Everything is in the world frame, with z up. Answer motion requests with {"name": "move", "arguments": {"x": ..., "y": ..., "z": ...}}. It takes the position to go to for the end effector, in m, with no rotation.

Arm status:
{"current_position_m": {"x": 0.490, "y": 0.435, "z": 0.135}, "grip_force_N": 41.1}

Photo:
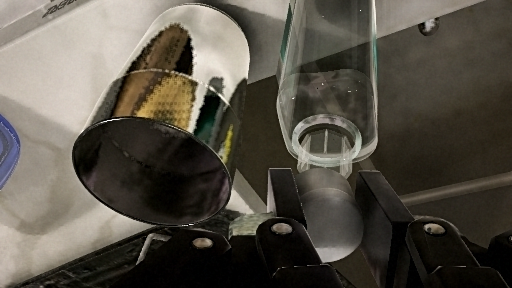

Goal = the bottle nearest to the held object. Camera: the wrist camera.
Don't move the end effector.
{"name": "move", "arguments": {"x": 0.490, "y": 0.435, "z": 0.135}}
